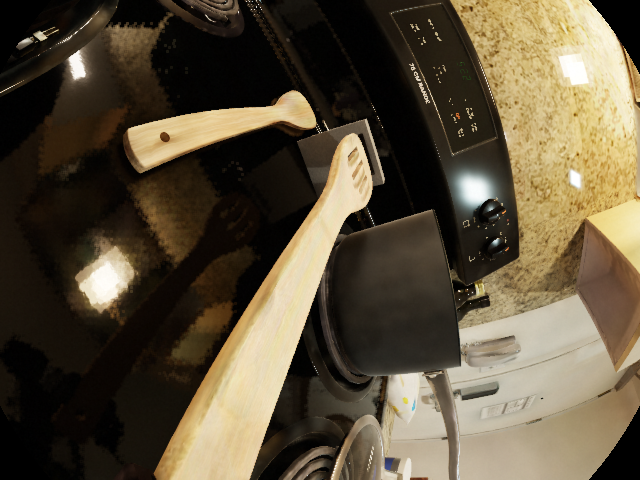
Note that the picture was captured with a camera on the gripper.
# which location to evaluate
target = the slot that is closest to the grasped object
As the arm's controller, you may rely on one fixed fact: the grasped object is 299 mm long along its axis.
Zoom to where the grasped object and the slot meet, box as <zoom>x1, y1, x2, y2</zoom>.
<zoom>290, 100, 420, 230</zoom>
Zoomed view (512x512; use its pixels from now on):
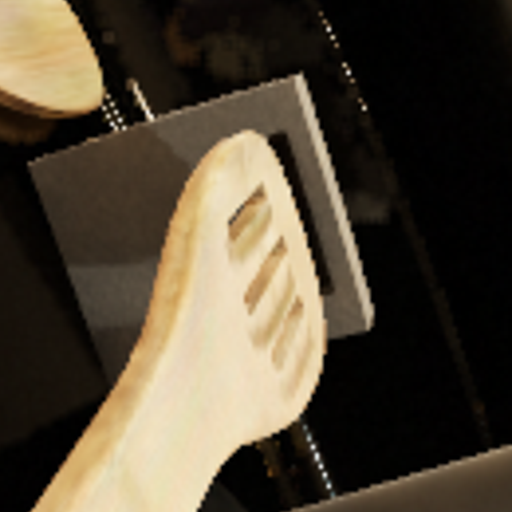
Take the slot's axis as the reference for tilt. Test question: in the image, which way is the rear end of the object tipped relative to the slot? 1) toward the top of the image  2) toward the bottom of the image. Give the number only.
2
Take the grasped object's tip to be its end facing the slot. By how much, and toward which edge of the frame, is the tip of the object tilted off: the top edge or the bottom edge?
4° toward the top edge
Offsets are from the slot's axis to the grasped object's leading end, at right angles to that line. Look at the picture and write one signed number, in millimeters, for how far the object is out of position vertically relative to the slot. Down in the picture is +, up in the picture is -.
-2.4 mm
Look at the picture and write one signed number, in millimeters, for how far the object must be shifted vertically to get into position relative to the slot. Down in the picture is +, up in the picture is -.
+2.4 mm
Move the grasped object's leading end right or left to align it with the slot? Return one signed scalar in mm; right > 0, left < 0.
-1.0
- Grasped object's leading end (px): (289, 221)
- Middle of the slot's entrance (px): (294, 217)
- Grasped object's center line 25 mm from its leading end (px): (276, 249)
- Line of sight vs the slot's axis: 12 degrees
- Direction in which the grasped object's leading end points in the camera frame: [0.28, -0.55, 0.78]
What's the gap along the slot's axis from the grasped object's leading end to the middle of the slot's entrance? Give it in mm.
Can't tell exactly from nearly end-on: about 0 to 24 mm. A side view would settle it.
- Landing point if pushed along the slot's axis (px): (298, 208)
